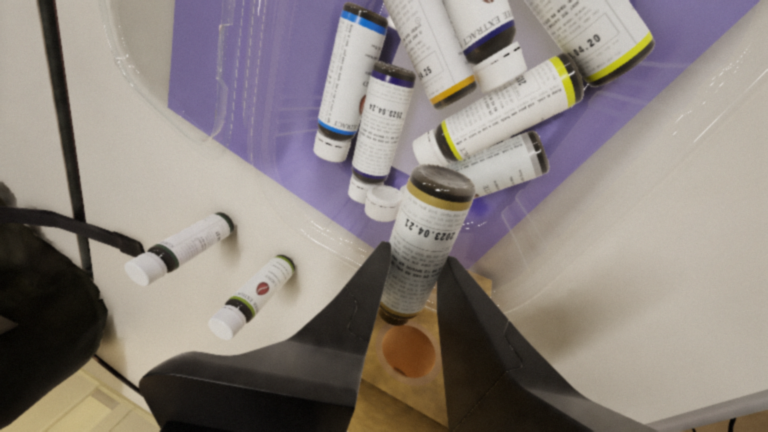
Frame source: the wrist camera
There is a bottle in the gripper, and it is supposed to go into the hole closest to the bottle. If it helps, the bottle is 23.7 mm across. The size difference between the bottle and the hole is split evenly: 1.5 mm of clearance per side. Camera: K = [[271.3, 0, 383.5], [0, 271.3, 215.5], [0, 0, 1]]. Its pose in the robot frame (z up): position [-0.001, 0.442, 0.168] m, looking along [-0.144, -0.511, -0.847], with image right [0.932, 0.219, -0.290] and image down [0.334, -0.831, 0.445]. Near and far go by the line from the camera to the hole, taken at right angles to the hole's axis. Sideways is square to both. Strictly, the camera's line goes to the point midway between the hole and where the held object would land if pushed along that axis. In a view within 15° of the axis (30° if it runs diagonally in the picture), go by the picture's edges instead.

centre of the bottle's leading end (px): (394, 311)
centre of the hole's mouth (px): (409, 349)
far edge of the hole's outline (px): (416, 328)
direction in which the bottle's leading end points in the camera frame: [-0.23, 0.84, 0.50]
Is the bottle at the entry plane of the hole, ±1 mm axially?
no
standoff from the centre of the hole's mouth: 16.7 mm
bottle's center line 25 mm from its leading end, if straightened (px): (408, 272)
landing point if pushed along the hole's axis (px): (386, 332)
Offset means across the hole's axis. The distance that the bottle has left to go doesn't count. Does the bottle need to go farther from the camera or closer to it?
Closer to the camera, by 2.4 mm.
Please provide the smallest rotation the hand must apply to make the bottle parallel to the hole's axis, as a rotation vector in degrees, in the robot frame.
[1, 0, 0]
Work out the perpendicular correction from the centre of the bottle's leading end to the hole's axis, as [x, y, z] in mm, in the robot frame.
[12.8, 0.0, 3.5]
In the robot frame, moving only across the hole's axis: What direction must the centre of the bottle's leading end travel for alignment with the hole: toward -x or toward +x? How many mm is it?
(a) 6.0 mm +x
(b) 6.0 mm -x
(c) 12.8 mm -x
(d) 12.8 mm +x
d
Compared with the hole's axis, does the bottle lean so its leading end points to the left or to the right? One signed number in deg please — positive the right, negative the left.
0
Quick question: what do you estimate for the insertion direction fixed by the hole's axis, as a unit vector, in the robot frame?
[0.00, -1.00, 0.00]
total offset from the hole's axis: 13.3 mm
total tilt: 1 deg
